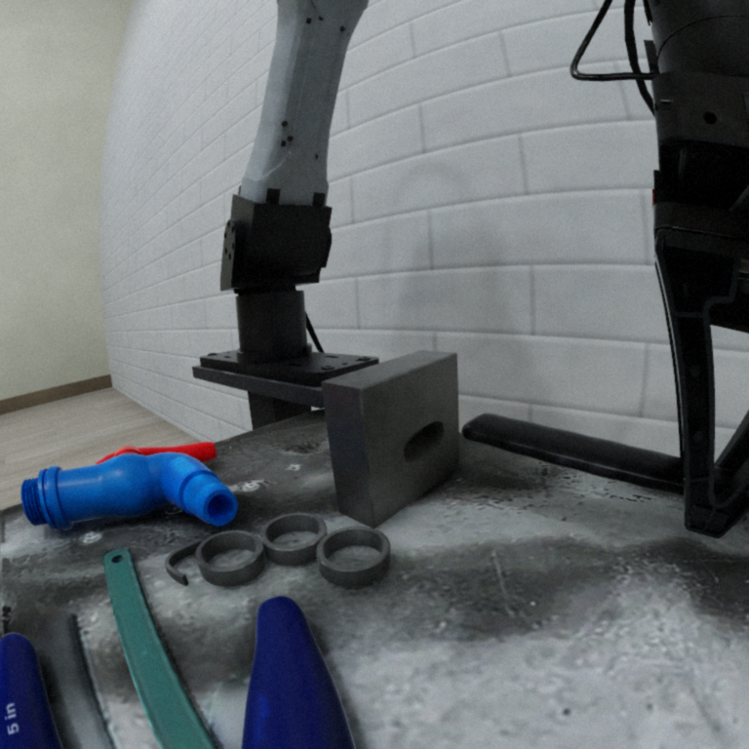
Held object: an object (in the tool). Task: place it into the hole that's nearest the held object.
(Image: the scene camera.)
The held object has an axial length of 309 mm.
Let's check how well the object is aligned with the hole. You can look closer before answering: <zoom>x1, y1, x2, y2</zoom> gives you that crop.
<zoom>330, 230, 670, 570</zoom>
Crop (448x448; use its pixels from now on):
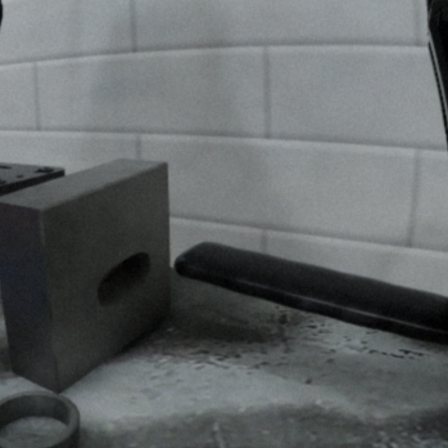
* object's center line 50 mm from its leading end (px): (361, 299)
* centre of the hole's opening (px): (125, 278)
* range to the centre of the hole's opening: 14.4 cm
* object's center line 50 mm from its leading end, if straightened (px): (363, 287)

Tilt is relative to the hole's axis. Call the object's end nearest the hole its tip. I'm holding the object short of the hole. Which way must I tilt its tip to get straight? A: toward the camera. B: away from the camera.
B

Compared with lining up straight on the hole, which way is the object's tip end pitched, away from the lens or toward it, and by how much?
Toward the lens, 3°
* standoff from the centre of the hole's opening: 14.8 mm
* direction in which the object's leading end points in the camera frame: [-0.75, -0.17, 0.64]

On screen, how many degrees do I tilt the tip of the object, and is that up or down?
3°, down

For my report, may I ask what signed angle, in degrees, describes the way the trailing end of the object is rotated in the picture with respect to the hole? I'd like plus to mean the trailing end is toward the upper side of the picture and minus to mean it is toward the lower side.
-3°

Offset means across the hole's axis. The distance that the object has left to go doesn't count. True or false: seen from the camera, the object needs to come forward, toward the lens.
True

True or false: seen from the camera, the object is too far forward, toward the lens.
False
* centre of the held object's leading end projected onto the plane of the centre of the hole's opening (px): (142, 246)

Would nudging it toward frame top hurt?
Yes

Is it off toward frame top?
Yes
